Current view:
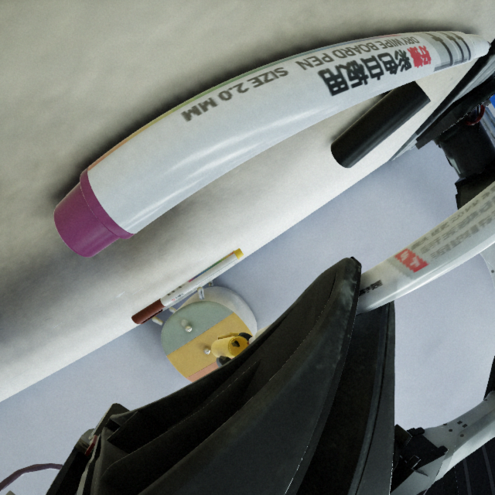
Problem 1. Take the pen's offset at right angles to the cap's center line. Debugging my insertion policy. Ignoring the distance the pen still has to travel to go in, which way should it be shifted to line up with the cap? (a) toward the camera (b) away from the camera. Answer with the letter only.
a

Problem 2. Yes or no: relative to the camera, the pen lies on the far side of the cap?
Yes

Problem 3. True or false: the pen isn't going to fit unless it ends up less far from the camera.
True

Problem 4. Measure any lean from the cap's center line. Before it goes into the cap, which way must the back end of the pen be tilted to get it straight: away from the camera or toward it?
The back end must be tilted 11.7° toward the camera.

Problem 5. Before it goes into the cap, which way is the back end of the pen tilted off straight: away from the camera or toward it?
The back end is tilted 11.7° away from the camera.

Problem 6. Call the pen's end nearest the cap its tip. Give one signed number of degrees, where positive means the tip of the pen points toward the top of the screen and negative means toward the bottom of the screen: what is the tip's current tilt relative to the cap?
-6.0

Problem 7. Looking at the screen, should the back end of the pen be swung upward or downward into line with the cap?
downward

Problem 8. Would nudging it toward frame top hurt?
Yes

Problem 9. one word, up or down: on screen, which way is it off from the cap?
up

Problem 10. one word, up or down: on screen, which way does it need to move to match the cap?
down
